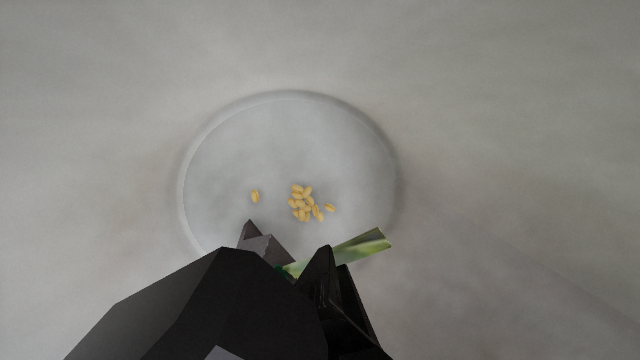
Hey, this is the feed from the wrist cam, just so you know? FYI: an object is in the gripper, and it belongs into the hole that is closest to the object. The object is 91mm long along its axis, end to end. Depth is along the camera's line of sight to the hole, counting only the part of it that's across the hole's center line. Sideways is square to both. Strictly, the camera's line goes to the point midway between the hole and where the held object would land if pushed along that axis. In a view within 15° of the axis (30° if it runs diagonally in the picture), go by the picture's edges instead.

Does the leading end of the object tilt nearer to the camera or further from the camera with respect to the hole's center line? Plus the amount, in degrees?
6 degrees further
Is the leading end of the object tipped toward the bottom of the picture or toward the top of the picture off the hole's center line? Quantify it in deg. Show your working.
Leading end at (288, 271)
50 mm back along its center line: (336, 253)
If it were straight, that would be at (341, 262)
The difference has a component of 10.0 px toward the top of the picture
At about 1.34 px/mm, that's 10.0 / 1.34 = 7.5 mm
Its rear end leans asin(7.5 / 50) = 9° that way, so its leading end points toward the bottom of the picture
Answer: 9 degrees down
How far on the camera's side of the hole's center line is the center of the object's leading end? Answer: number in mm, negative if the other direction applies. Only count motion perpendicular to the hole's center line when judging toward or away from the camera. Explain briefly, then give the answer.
Leading end at (288, 271), hole at (281, 273)
Gap along the axis ≈ 1.4 mm
Pushed straight in, it lands at (287, 271)
Its miss has a component of 6.1 px further from the camera
Scale that way ≈ 0.64 px/mm
Offset = 6.1 / 0.64 = 9.5 mm
Answer: -9.5
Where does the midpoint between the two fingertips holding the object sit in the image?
(330, 255)
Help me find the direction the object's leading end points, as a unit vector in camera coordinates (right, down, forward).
[-0.83, 0.45, 0.32]
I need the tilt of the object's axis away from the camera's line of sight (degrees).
53
